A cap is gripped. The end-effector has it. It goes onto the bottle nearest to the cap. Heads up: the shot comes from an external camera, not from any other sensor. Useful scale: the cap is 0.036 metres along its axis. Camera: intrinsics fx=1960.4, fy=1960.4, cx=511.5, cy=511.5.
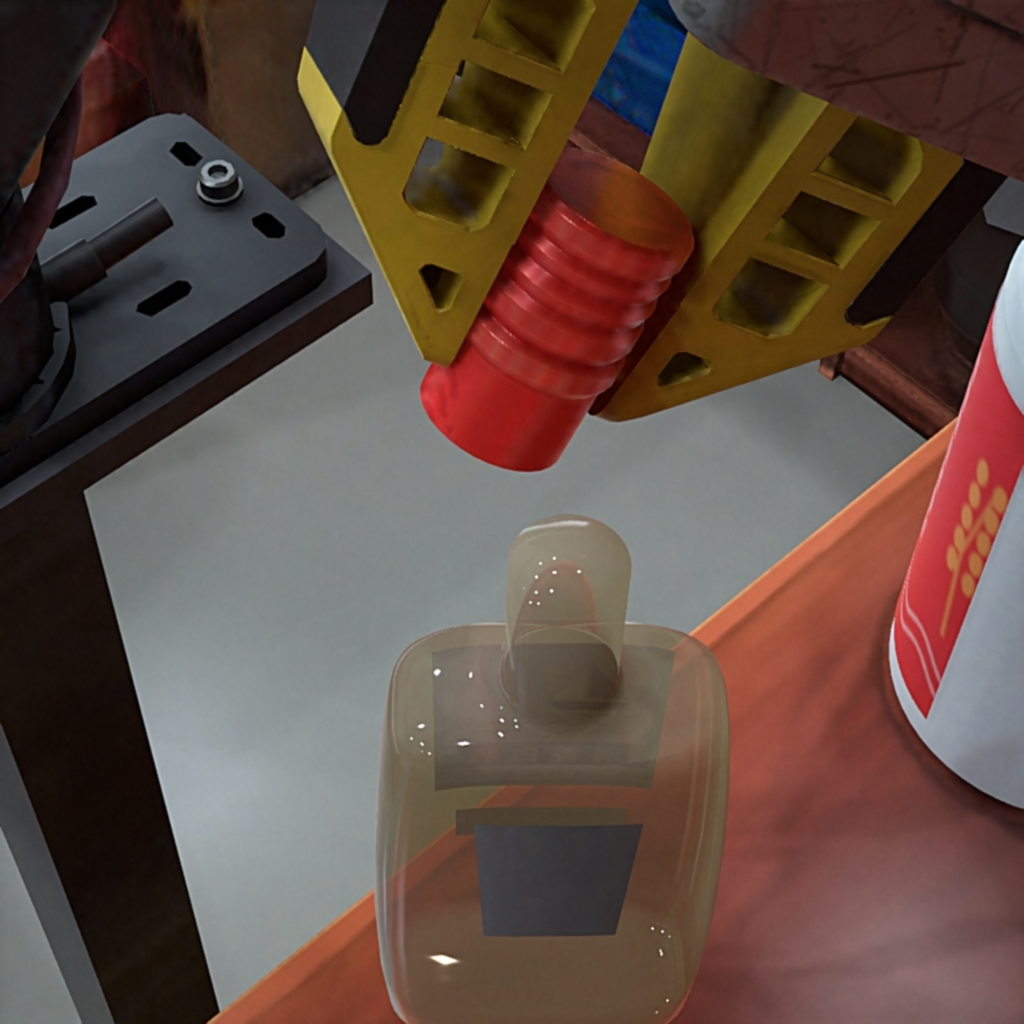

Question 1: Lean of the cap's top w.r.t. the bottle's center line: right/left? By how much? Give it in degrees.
right, 24 degrees

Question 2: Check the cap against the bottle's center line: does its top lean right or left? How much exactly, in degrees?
right, 24 degrees

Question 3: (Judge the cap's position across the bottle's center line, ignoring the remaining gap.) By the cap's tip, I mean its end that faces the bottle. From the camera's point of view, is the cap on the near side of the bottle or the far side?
The near side.

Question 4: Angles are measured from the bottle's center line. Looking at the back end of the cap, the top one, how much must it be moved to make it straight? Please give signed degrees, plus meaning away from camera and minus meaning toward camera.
-18°

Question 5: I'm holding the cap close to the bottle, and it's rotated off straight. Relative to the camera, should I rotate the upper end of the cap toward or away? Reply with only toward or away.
toward

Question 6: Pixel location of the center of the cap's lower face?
x=489, y=421

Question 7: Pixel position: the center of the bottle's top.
x=569, y=564

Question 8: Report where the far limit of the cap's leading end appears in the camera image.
x=484, y=376

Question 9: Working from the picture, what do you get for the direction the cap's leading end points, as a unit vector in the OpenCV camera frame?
[-0.43, 0.72, 0.54]

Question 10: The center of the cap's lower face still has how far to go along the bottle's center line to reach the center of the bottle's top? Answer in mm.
37.7 mm

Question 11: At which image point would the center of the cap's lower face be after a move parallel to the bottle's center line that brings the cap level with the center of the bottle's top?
x=486, y=582
